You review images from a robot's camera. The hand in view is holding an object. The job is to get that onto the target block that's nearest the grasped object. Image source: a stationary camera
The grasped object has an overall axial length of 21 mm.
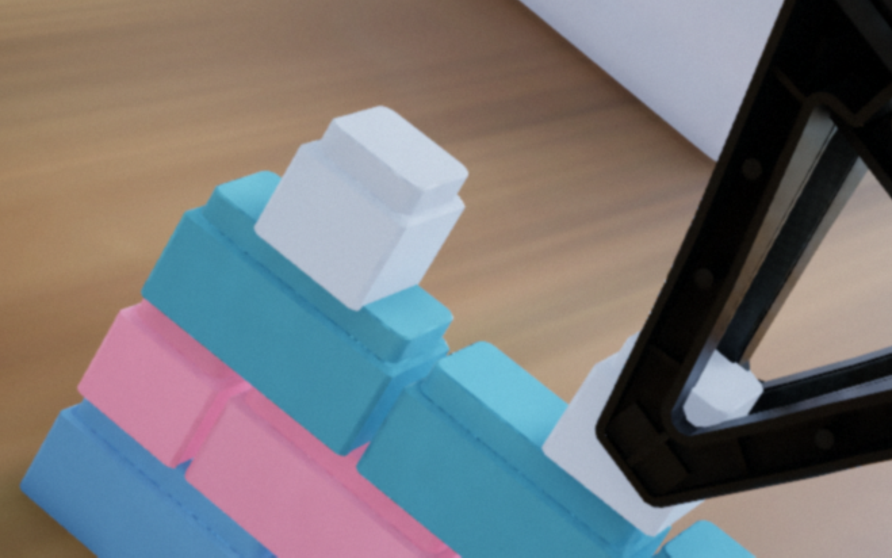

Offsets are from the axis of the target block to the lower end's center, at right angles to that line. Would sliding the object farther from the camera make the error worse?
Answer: No

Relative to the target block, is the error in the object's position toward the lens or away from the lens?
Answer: Toward the lens

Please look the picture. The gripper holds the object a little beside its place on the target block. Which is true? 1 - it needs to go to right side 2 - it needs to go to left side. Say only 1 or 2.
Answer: 2

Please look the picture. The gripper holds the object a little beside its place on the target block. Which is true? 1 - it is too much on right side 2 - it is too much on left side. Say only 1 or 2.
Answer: 1
